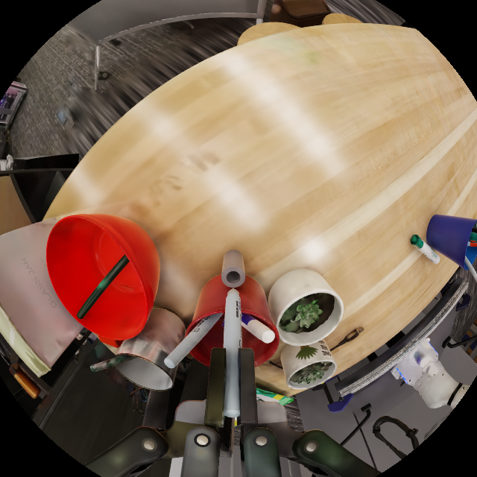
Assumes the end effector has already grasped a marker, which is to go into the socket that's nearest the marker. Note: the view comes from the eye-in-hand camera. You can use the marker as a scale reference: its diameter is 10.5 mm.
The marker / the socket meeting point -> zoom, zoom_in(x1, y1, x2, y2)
zoom_in(180, 240, 280, 340)
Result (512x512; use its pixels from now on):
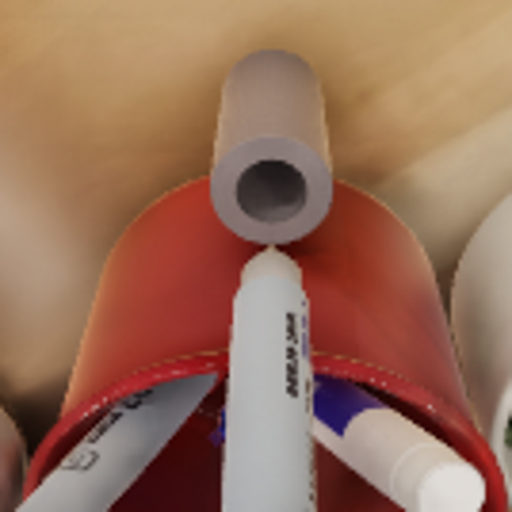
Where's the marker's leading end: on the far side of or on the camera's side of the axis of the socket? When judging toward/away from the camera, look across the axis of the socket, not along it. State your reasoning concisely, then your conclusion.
Leading end at [271, 248], socket at [271, 192]
Gap along the axis ≈ 26.6 mm
Pushed straight in, it lands at [272, 172]
Its miss has a component of 20.2 px towards the camera
Scale that way ≈ 4.92 px/mm
Offset = 20.2 / 4.92 = 4.1 mm
Final answer: camera's side
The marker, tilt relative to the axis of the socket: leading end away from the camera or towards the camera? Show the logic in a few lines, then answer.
Leading end at [271, 248]
30 mm back along its center line: [270, 373]
If it were straight, that would be at [271, 366]
The difference has a component of 7.3 px away from the camera
At about 6.02 px/mm, that's 7.3 / 6.02 = 1.2 mm
Its tail end leans asin(1.2 / 30) = 2° that way, so its leading end points towards the camera
Final answer: towards
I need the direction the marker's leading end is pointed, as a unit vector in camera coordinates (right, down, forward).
[-0.02, -0.31, 0.95]
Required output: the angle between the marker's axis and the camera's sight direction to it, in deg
33 deg
